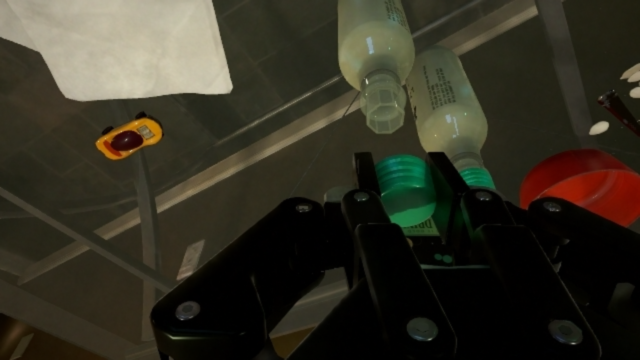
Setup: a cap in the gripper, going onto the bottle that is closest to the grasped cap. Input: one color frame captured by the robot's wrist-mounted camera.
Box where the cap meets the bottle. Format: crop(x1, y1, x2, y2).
crop(310, 70, 520, 280)
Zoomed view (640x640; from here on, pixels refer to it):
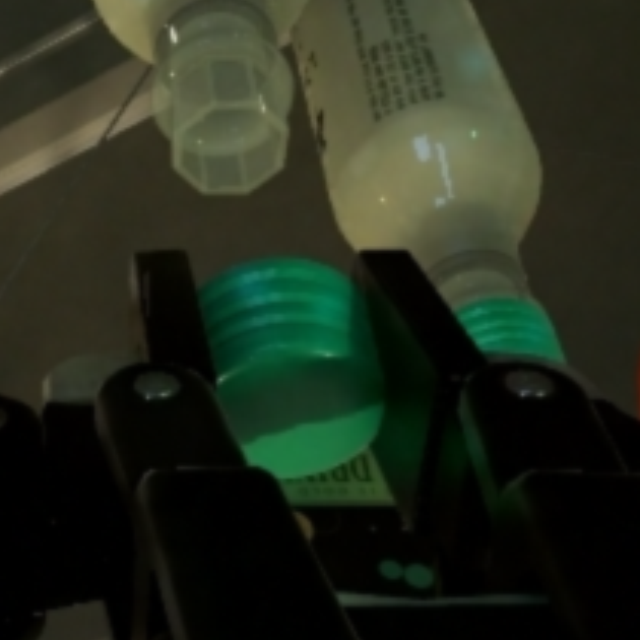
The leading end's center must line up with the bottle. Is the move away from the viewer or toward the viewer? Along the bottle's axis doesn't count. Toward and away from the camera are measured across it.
away
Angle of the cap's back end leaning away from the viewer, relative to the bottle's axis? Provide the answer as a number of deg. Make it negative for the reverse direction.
1
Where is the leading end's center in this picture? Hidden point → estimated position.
(270, 324)
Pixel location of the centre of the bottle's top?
(230, 149)
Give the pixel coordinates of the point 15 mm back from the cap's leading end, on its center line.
(285, 407)
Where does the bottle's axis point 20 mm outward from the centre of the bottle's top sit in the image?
(241, 222)
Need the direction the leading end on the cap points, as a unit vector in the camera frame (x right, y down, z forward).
[0.02, -0.71, 0.71]
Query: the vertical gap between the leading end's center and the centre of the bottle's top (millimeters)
50.8 mm
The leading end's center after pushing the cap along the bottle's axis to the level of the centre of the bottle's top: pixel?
(236, 114)
